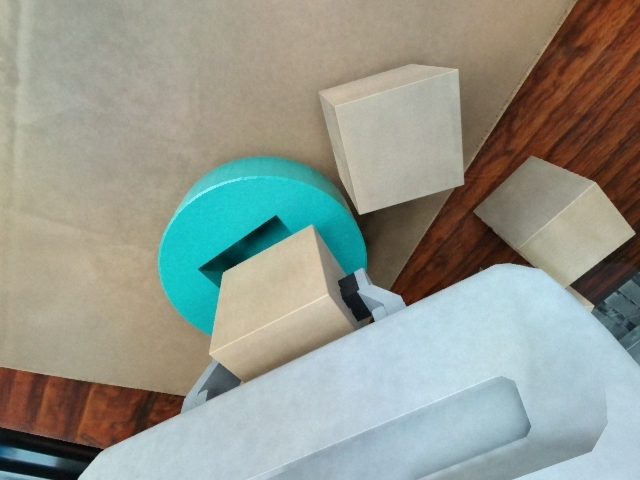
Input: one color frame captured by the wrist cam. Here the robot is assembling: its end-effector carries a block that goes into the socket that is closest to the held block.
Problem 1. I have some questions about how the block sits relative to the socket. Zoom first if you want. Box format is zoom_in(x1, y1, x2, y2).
zoom_in(120, 60, 480, 420)
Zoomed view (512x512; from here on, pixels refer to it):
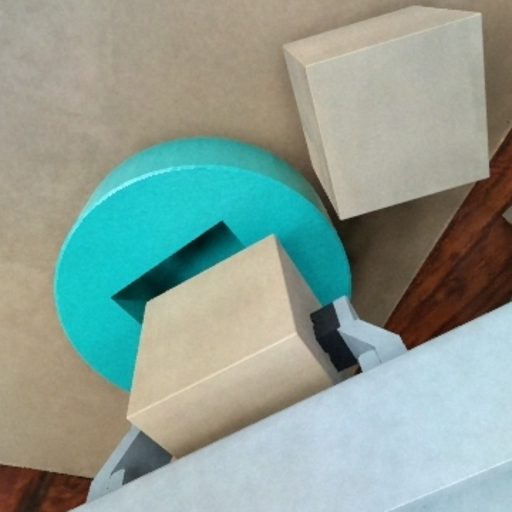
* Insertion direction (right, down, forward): [-0.12, -0.49, 0.86]
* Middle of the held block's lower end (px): (245, 314)
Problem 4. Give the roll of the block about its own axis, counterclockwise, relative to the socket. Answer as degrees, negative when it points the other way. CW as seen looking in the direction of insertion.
-5
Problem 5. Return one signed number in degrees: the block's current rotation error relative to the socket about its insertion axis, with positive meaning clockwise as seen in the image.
5
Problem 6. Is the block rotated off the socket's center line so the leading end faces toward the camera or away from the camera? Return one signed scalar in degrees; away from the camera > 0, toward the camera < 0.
-3
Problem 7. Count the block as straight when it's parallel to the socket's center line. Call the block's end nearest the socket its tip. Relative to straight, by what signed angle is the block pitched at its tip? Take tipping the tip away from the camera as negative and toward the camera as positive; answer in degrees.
+3°
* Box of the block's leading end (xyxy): [145, 232, 335, 382]
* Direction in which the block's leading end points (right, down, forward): [-0.14, -0.54, 0.83]
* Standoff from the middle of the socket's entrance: 15 mm
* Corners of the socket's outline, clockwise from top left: (110, 297), (222, 219), (301, 311), (198, 375)
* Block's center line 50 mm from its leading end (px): (256, 407)
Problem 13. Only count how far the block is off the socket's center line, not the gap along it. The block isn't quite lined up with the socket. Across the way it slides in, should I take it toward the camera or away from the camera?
away
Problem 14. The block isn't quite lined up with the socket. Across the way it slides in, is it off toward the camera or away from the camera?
toward
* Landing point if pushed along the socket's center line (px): (244, 295)
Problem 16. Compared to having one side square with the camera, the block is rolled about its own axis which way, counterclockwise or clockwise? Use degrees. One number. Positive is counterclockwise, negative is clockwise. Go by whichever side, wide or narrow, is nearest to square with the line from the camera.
+26
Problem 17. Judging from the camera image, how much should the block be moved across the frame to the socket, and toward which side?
16 mm toward the left
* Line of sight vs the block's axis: 40 deg
